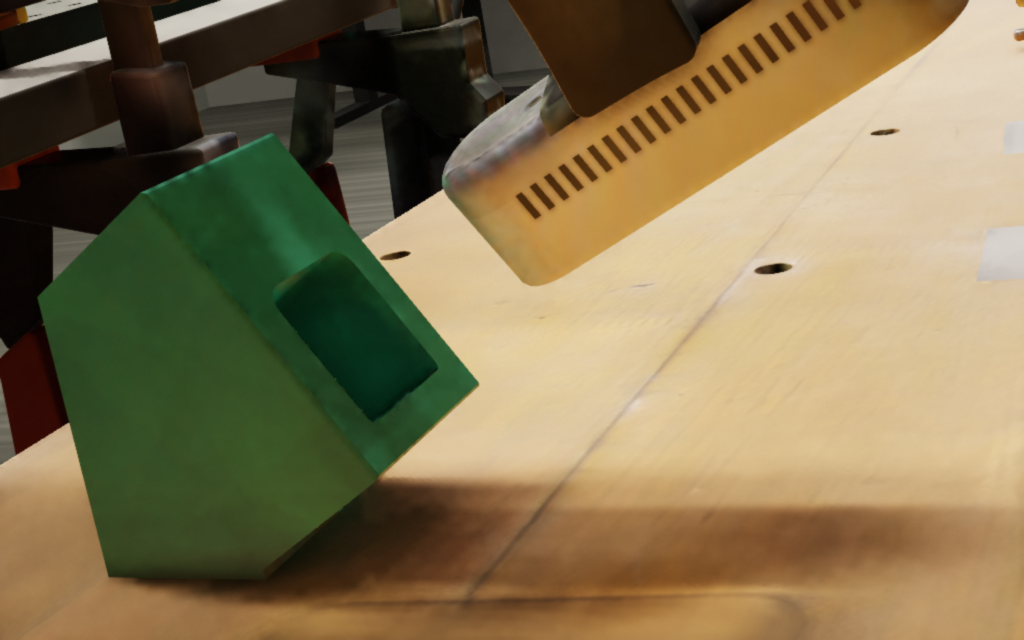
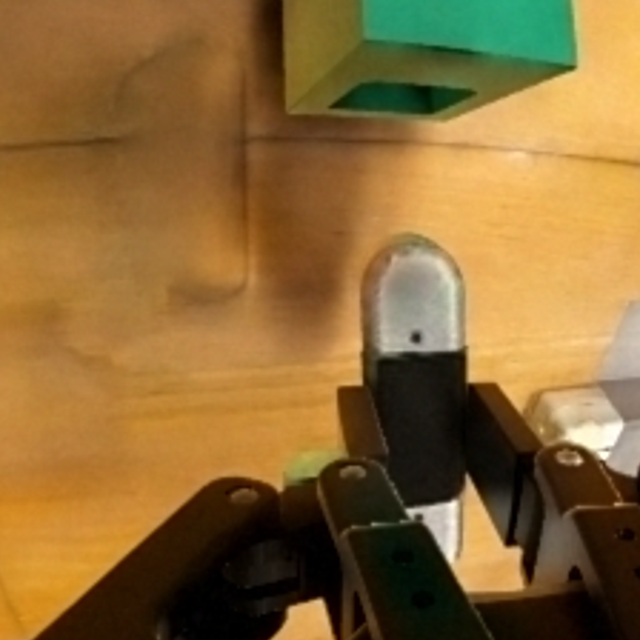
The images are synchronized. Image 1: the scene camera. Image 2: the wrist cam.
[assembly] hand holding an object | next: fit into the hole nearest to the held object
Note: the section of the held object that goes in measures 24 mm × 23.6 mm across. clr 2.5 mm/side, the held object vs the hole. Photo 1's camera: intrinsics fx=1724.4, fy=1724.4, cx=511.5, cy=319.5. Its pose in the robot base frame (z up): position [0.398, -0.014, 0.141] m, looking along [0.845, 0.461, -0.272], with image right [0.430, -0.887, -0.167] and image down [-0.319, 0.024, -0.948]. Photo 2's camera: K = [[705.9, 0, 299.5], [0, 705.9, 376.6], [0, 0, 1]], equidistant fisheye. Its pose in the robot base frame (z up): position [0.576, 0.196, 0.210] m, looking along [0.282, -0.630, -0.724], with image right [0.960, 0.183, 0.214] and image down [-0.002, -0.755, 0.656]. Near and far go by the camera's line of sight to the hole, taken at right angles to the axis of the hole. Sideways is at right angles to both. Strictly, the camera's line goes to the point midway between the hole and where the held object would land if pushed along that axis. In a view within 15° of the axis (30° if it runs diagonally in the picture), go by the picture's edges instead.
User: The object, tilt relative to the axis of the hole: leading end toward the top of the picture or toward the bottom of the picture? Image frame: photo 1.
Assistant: Up
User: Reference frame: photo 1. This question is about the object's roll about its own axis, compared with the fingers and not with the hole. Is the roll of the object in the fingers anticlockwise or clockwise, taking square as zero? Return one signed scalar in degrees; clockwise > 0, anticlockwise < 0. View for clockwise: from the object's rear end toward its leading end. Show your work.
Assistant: Across its leading end, its midline runs from x=436, y=175 to x=523, y=274
Square in the fingers, that would run from x=438, y=172 to x=522, y=277
So it's rolled about 6° anticlockwise
So: -6
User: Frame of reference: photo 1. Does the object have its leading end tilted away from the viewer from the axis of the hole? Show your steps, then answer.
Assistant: If it were straight, the object would be seen about 63° from end-on
It's seen about 67° from end-on
Its rear end leans 67 - 63 = 4° away from the viewer, so its leading end points toward the viewer
So: No
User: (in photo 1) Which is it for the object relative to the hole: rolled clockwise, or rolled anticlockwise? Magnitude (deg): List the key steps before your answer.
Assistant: Across its leading end, its midline runs from x=436, y=175 to x=523, y=274
Matched to the hole, that would run from x=442, y=168 to x=519, y=282
So it's rolled about 18° anticlockwise
So: 18 deg anticlockwise
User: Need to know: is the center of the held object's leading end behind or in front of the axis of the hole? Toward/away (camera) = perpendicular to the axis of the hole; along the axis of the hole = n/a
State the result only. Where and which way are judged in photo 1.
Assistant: Behind
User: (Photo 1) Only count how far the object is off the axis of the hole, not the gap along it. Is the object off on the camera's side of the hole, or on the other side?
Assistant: the other side
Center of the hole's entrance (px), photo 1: x=356, y=332
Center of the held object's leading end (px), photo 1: x=480, y=225
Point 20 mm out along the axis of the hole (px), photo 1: x=430, y=268
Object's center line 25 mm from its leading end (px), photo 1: x=598, y=146
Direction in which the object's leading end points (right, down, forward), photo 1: [-0.77, 0.49, 0.41]
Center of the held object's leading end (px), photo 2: x=407, y=235
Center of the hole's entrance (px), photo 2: x=401, y=99
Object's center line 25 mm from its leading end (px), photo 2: x=411, y=340
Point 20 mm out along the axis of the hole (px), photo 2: x=404, y=182
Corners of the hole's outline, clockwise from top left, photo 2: x=325, y=109, x=363, y=80, x=485, y=91, x=431, y=115
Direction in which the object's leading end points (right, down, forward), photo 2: [-0.07, -0.96, -0.28]
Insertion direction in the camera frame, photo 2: [-0.02, -0.99, -0.16]
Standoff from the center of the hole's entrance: 32.4 mm
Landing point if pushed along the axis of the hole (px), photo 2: x=403, y=99
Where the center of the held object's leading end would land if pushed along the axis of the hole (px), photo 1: x=357, y=330
